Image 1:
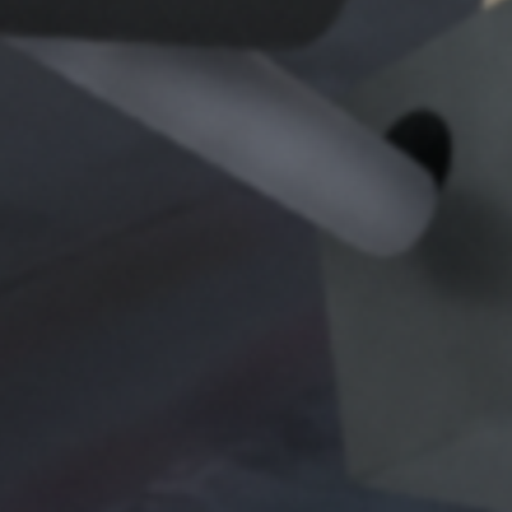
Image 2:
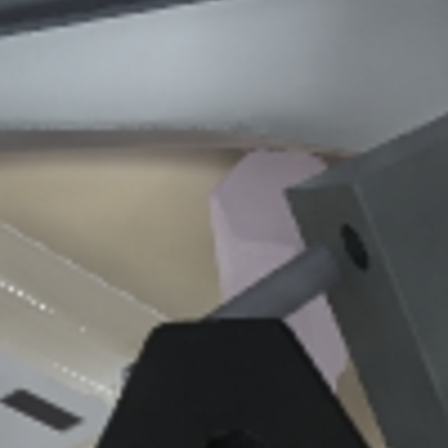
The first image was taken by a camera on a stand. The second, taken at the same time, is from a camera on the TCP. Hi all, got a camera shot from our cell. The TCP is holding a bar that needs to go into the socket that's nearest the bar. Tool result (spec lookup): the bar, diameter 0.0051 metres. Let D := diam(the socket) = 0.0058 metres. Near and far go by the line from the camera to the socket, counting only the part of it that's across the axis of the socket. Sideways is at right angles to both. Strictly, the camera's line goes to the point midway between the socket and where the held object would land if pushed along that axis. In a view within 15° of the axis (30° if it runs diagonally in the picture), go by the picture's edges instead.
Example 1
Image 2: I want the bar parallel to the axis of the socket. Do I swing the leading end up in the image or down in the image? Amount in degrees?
6° down

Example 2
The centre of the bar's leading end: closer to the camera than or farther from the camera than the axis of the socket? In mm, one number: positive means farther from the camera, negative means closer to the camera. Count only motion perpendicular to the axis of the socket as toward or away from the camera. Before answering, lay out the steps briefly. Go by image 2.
Image 2: leading end at (327, 262), socket at (355, 248)
Image 1: leading end at (399, 212), socket at (412, 161)
Let g be the gap along the axis, d the offset away from image 2's camera, and s the offset downward in image 2
s ≈ 0.0 mm
In image 2 it looks 3.5 mm out along the axis: 0.93 g + 0.36 d = 3.5
In image 1 it looks -0.3 mm out along the axis: 0.8 g - 0.47 d - 0.37 s = -0.3
Solving: g = 2.1 mm, d = 4.2 mm
Answer: 4.2

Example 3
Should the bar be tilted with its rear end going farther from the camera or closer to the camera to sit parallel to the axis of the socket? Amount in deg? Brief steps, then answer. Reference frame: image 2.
If it were straight, the bar would be seen about 70° from end-on
It's seen about 64° from end-on
Its rear end leans 70 - 64 = 6° closer to the camera, so its leading end points farther from the camera
Answer: 6° farther
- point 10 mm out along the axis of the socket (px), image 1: (235, 79)
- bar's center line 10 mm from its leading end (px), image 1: (224, 100)
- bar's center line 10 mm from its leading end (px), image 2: (259, 307)
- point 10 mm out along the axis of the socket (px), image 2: (278, 286)
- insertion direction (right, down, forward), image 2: [0.82, -0.34, 0.46]
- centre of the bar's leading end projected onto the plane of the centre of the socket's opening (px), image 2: (343, 254)
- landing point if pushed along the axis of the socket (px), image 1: (433, 226)
